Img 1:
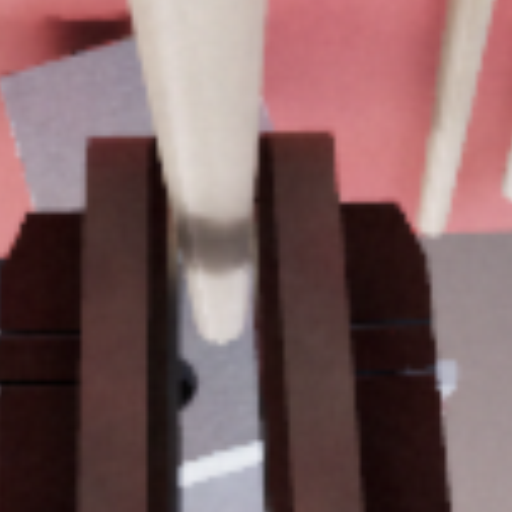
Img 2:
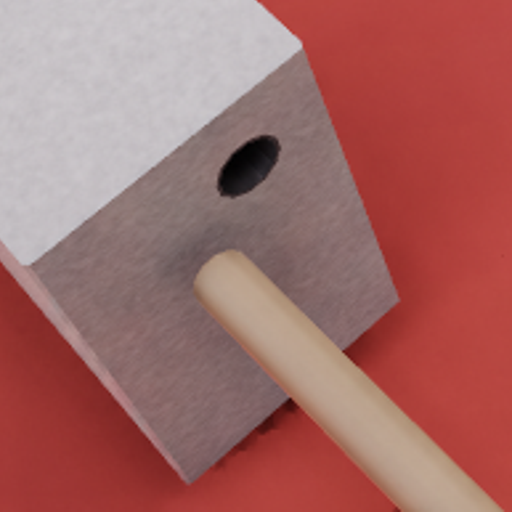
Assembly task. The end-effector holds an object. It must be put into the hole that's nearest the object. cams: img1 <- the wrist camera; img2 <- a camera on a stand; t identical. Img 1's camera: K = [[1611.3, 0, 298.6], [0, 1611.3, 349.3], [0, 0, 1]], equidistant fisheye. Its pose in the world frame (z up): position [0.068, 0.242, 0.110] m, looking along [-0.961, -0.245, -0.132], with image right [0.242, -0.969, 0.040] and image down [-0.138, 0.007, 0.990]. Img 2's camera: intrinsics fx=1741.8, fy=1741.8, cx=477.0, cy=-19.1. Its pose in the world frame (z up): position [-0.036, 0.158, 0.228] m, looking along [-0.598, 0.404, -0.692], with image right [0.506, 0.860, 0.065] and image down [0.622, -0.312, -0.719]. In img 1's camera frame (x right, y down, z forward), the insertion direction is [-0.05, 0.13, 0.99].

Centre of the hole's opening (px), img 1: [167, 383]
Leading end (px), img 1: [220, 318]
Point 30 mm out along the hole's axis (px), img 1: [158, 354]
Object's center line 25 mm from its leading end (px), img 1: [218, 296]
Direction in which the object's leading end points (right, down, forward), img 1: [-0.04, 0.08, 1.00]
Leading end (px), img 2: [216, 273]
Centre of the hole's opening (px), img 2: [248, 166]
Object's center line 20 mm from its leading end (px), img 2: [335, 393]
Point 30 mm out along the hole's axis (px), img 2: [433, 352]
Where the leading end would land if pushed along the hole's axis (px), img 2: [193, 249]
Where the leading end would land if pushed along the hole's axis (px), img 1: [220, 322]

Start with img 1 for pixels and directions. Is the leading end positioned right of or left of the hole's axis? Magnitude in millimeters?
7 mm right

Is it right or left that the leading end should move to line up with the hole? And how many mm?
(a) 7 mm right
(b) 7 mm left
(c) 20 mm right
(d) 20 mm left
b

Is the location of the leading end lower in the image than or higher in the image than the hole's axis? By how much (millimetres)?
8 mm higher

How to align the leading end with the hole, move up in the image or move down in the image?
Down

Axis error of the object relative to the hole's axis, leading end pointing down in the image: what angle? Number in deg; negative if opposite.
-2.9

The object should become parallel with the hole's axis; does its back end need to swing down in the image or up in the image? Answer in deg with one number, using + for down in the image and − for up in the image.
-2.9
